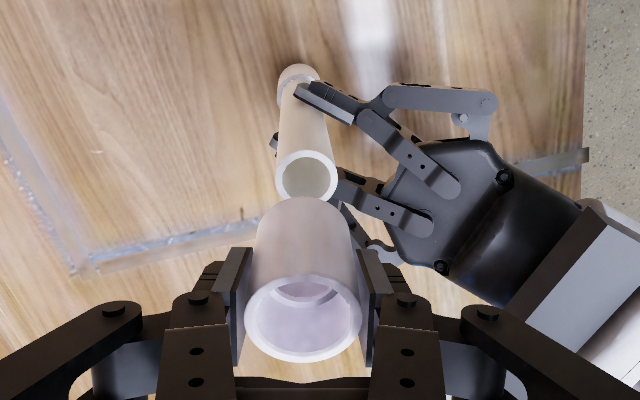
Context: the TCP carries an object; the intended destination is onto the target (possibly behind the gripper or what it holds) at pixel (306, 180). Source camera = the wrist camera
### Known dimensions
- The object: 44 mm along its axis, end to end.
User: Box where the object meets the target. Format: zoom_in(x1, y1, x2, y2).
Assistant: zoom_in(170, 90, 440, 360)
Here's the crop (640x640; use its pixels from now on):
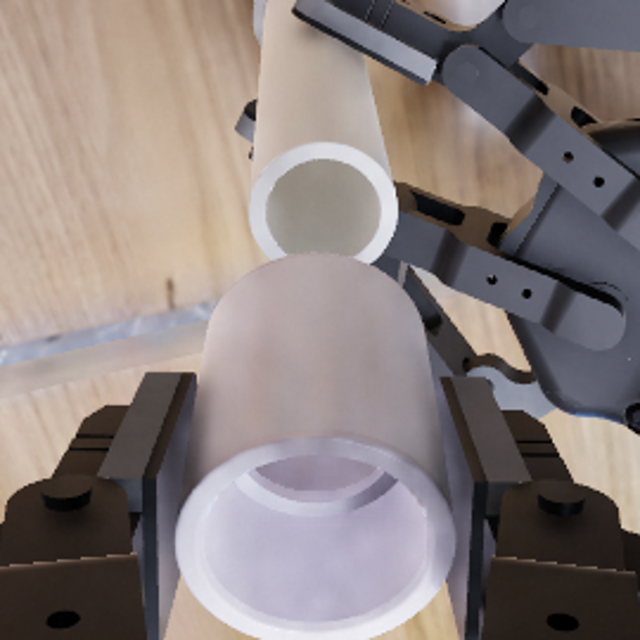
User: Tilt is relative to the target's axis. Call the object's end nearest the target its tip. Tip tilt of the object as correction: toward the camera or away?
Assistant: As correction, the tip should be tilted 2.8° away from the camera.
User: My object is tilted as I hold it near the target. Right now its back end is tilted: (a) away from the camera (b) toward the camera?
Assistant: a
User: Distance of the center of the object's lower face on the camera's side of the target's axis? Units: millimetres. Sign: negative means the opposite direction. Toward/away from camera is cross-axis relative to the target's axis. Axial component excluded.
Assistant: -8
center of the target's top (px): (323, 214)
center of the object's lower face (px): (315, 347)
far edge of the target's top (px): (326, 281)
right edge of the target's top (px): (398, 210)
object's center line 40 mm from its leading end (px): (315, 527)
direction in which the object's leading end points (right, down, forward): [-0.03, -0.48, 0.87]
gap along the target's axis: 34 mm
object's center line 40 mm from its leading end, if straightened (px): (322, 514)
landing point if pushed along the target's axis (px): (312, 252)
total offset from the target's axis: 8 mm
